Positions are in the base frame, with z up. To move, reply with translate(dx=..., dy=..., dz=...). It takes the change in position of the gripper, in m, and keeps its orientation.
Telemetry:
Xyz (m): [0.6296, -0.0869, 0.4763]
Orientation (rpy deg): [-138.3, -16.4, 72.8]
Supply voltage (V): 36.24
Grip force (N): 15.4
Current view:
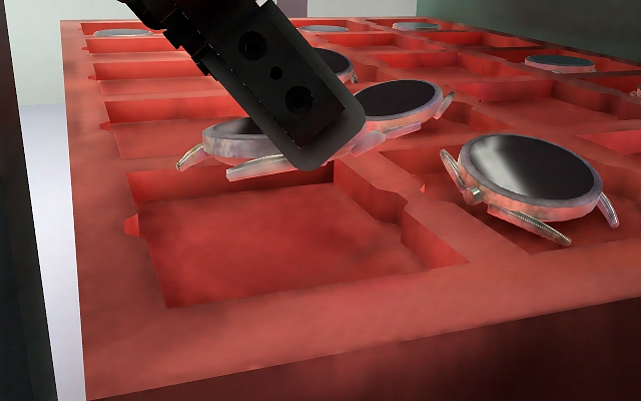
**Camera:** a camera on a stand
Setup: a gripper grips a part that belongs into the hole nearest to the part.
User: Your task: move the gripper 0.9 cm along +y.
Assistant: translate(dx=0.0000, dy=0.0090, dz=0.0000)

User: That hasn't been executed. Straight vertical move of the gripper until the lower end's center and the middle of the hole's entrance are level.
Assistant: translate(dx=0.0000, dy=0.0000, dz=-0.0135)

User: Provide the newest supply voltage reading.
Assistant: 36.24 V
